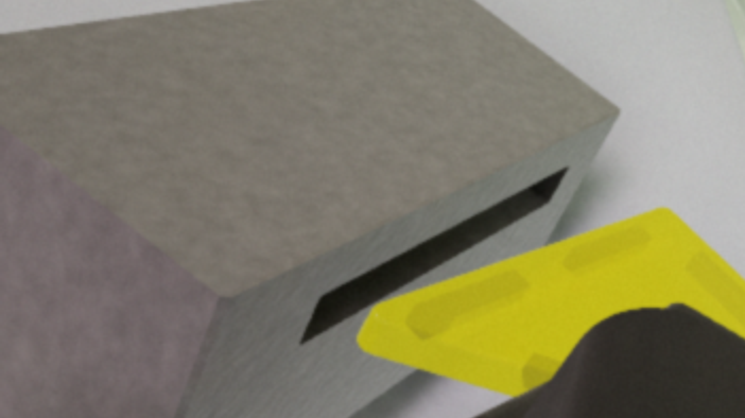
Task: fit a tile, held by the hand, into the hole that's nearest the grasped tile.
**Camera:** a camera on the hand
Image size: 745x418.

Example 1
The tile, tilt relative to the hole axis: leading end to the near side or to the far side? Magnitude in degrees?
6° to the far side

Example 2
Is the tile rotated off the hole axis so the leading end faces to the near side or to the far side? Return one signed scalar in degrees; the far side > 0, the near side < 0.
6

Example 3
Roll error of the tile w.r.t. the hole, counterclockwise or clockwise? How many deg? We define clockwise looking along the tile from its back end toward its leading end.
1° clockwise

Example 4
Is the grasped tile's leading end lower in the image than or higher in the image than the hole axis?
higher

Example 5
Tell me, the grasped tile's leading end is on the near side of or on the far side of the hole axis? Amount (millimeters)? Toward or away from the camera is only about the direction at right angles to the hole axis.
24 mm to the near side

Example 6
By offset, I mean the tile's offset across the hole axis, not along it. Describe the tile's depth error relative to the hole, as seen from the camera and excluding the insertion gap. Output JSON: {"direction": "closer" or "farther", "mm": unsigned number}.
{"direction": "closer", "mm": 24}

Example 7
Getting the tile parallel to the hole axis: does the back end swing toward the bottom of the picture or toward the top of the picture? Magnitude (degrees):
7° up
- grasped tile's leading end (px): [538, 257]
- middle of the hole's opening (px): [457, 240]
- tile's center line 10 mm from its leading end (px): [587, 305]
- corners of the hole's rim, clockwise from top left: [320, 296], [570, 164], [548, 202], [298, 346]
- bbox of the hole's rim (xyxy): [298, 164, 570, 346]
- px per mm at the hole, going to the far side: 1.7
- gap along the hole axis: 18 mm
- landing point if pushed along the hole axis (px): [440, 183]
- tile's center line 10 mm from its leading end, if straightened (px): [594, 300]
